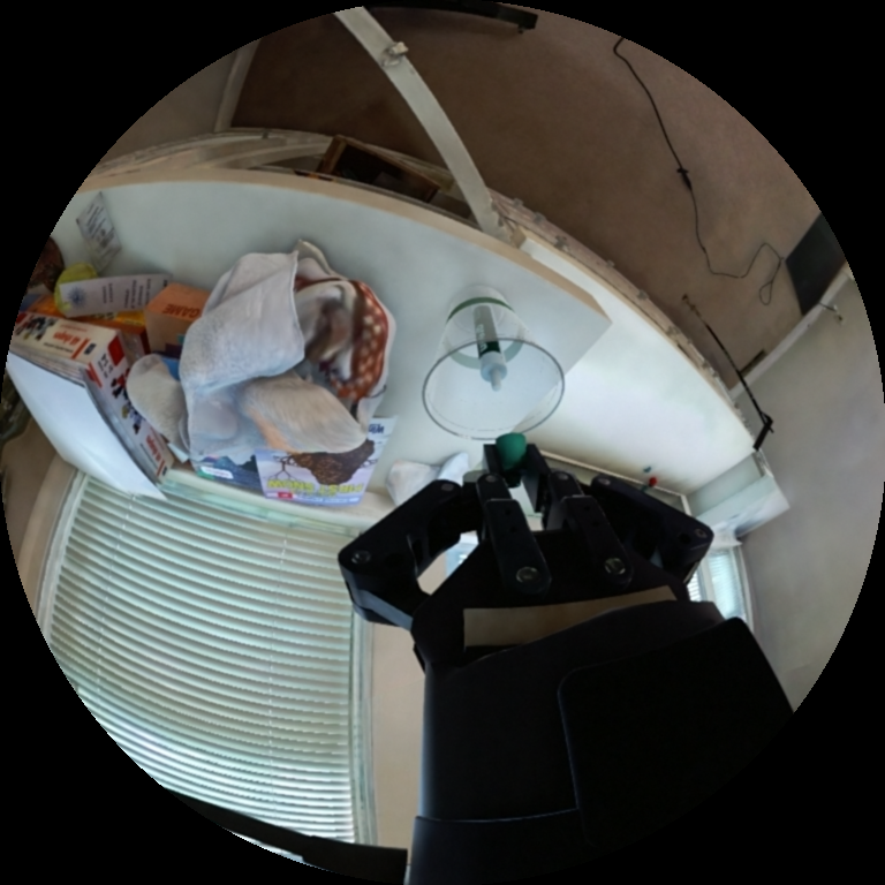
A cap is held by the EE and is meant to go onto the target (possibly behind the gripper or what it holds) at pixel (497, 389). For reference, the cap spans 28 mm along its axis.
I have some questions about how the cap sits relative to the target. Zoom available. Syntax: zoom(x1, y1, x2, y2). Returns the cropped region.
zoom(410, 350, 550, 490)
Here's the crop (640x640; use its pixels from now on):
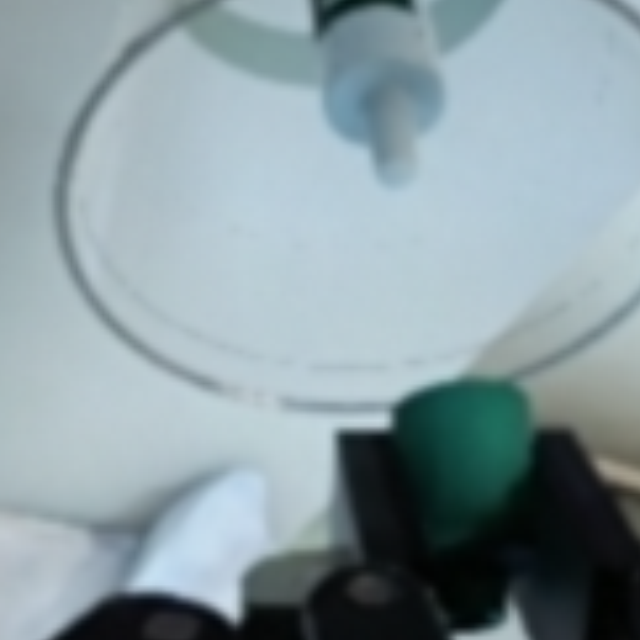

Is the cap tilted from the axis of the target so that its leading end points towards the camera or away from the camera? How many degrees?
towards, 12 degrees

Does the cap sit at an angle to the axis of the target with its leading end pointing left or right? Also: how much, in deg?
right, 7 degrees

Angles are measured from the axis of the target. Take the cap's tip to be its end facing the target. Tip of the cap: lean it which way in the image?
Left

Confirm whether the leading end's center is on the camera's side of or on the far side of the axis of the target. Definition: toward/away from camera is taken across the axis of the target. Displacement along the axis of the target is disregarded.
far side

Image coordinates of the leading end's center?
(458, 404)

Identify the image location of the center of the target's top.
(398, 181)

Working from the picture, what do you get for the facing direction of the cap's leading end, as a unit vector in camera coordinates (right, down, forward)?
[0.05, -0.92, 0.39]

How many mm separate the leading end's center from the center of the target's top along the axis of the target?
36 mm

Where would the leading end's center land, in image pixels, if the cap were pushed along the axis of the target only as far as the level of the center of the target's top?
(420, 194)
